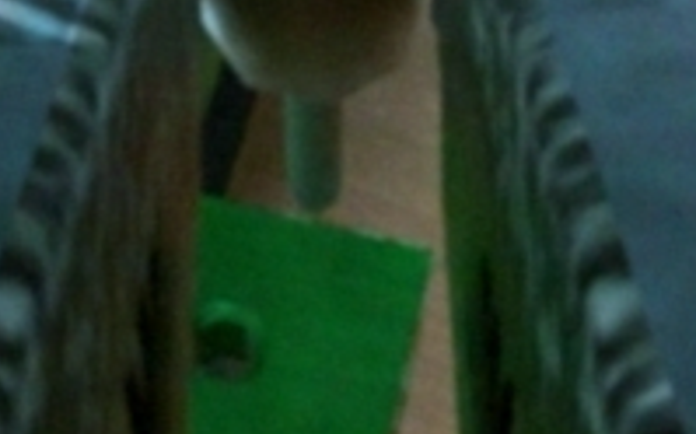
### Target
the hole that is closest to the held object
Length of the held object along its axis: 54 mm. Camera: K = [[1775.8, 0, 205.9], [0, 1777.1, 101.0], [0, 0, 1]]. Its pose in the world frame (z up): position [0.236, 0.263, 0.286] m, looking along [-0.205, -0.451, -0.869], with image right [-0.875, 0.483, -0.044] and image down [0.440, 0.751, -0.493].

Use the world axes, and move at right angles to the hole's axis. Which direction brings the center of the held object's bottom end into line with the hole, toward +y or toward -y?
+y
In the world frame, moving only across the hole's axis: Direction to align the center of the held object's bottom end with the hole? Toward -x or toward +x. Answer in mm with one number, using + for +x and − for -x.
10.6
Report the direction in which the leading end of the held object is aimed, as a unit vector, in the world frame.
[-0.03, -0.02, -1.00]
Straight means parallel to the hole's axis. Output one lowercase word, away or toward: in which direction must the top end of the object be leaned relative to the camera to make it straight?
away
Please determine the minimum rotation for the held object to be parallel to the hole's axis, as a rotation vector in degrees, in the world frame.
[1, -1, 0]
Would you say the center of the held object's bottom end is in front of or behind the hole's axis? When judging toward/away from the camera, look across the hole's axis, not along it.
Behind
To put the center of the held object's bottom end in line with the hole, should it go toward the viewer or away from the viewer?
Toward
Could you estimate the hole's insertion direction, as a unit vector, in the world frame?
[0.00, 0.00, -1.00]
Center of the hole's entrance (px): (222, 345)
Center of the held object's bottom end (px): (316, 206)
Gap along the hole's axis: 13.3 mm
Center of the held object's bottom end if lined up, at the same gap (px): (216, 284)
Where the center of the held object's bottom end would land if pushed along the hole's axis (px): (315, 271)
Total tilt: 1.8°
